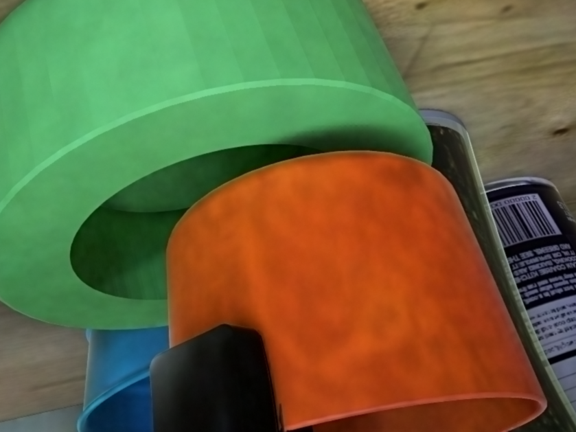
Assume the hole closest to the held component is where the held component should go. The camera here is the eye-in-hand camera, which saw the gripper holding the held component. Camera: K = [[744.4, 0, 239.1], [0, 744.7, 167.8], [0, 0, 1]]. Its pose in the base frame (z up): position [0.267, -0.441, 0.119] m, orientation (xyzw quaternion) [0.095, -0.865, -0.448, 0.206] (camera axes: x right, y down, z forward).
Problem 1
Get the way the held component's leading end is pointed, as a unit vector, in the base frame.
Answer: [-0.09, -0.08, -0.99]
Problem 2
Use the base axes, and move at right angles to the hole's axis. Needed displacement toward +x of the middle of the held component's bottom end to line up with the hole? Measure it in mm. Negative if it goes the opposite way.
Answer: 14.4
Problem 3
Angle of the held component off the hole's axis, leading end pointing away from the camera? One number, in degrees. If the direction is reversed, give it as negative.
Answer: -1
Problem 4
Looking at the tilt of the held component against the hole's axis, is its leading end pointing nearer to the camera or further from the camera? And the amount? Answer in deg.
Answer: 1° nearer
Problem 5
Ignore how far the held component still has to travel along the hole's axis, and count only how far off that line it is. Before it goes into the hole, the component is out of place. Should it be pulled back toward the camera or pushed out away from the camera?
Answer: Pushed out
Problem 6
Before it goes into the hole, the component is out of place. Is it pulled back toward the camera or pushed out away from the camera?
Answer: Pulled back
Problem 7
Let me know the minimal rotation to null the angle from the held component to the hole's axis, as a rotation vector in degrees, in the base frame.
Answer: [5, -5, 0]
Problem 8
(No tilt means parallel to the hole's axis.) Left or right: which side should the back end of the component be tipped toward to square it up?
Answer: Right
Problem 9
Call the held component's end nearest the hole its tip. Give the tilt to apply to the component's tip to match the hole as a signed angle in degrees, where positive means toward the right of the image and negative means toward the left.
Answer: -7°
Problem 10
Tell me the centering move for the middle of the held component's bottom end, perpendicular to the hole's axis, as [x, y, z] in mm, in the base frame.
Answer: [14.4, 16.8, 0.0]
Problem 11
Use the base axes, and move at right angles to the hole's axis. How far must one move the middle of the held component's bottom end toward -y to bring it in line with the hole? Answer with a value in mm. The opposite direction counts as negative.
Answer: -16.8
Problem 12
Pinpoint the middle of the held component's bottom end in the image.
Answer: [307, 218]
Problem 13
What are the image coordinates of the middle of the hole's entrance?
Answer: [218, 232]
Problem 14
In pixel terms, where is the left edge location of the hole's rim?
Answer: [79, 279]
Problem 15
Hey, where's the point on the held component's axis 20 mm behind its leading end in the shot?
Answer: [326, 300]
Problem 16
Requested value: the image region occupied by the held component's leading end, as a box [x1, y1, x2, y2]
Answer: [173, 145, 440, 272]
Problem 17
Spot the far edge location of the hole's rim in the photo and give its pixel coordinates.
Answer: [242, 284]
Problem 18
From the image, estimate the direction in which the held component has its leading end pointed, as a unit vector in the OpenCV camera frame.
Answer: [-0.16, -0.86, 0.49]
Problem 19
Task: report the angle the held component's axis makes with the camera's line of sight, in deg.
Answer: 65
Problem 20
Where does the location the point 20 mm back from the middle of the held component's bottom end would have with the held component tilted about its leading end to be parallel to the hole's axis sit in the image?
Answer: [336, 296]
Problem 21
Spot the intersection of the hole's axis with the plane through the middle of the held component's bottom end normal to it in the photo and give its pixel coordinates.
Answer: [225, 258]
